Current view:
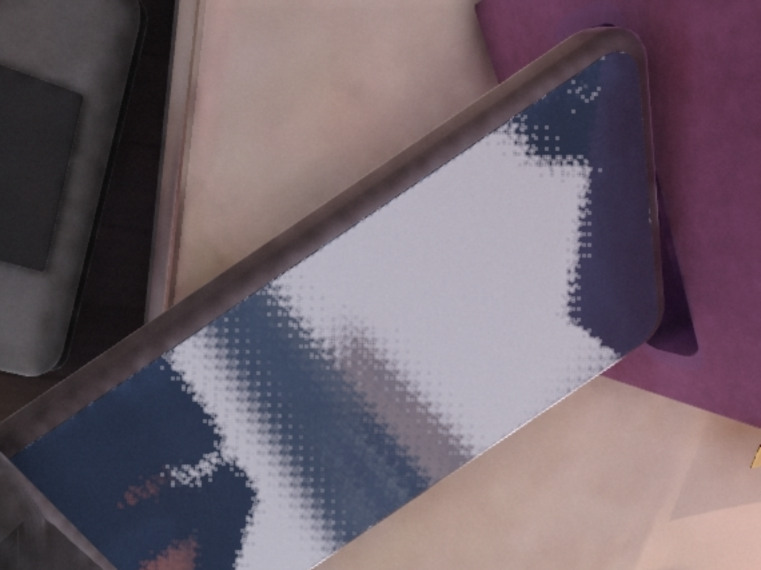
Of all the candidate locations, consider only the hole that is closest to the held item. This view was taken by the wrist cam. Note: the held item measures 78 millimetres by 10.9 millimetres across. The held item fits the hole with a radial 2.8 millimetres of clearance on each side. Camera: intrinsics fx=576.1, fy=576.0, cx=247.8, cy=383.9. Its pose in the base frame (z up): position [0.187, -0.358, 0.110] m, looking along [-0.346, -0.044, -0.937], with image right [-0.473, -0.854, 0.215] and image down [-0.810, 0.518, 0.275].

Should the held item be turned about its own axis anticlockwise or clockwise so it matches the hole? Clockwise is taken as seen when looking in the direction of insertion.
Anticlockwise
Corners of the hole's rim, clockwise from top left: (559, 39), (619, 16), (701, 360), (644, 346)
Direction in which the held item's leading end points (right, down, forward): [0.83, -0.56, 0.00]
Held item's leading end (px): (642, 192)
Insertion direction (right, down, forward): [0.85, -0.52, 0.04]
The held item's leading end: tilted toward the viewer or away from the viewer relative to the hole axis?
Toward
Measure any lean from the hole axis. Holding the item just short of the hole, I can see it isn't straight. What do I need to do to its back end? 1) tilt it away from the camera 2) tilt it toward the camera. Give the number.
2
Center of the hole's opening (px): (634, 208)
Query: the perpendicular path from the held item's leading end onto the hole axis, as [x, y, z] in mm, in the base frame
[-6.4, 0.0, -8.7]
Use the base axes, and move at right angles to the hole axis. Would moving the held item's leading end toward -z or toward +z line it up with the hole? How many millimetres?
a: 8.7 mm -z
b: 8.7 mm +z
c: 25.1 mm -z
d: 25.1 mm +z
a
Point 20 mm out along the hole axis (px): (564, 250)
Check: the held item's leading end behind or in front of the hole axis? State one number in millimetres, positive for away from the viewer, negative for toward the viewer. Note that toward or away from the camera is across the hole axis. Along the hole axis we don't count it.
-10.6
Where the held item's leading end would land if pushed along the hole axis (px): (660, 181)
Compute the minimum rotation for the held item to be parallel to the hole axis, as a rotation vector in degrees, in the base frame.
[2, 0, -4]
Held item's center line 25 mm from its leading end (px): (548, 255)
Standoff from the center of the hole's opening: 4.8 mm
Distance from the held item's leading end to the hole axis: 10.8 mm
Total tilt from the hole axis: 4°
